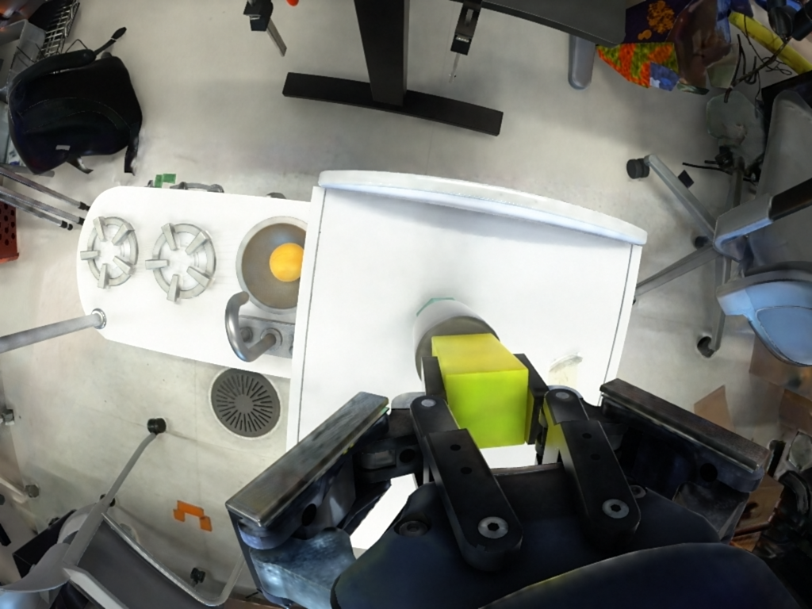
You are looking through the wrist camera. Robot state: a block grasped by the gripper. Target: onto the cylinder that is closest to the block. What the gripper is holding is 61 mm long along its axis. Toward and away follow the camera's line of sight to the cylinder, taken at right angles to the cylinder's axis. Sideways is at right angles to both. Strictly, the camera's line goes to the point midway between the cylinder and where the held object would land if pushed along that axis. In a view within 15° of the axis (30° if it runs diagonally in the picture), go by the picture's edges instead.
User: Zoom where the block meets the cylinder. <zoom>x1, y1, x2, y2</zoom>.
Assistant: <zoom>370, 260, 560, 450</zoom>
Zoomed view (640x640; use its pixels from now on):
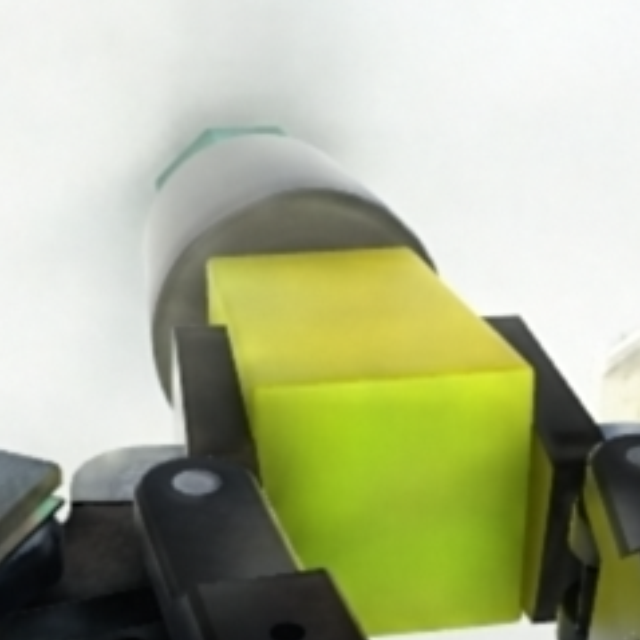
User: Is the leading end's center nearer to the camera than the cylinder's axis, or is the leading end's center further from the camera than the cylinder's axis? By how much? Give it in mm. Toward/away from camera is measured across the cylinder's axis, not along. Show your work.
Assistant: Leading end at (311, 351), cylinder at (305, 340)
Gap along the axis ≈ 0.3 mm
Pushed straight on, it lands at (311, 351)
Its miss has a component of 12.9 px further from the camera
Scale that way ≈ 6.56 px/mm
Offset = 12.9 / 6.56 = 2.0 mm
=> 2.0 mm further
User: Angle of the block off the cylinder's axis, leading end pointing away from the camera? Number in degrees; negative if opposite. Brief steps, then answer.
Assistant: Leading end at (311, 351)
50 mm back along its center line: (376, 476)
If it were straight, that would be at (375, 479)
The difference has a component of 1.9 px nearer to the camera
At about 8.16 px/mm, that's 1.9 / 8.16 = 0.2 mm
Its rear end leans asin(0.2 / 50) = 0° that way
=> 0
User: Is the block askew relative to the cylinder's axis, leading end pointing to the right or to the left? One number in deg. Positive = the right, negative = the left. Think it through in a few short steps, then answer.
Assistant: Leading end at (311, 351)
50 mm back along its center line: (376, 476)
If it were straight, that would be at (375, 479)
The difference has a component of 3.0 px to the right
At about 9.07 px/mm, that's 3.0 / 9.07 = 0.3 mm
Its rear end leans asin(0.3 / 50) = 0° that way
=> 0
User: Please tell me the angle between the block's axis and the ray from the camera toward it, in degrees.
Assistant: 18
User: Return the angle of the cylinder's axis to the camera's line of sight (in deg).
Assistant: 18
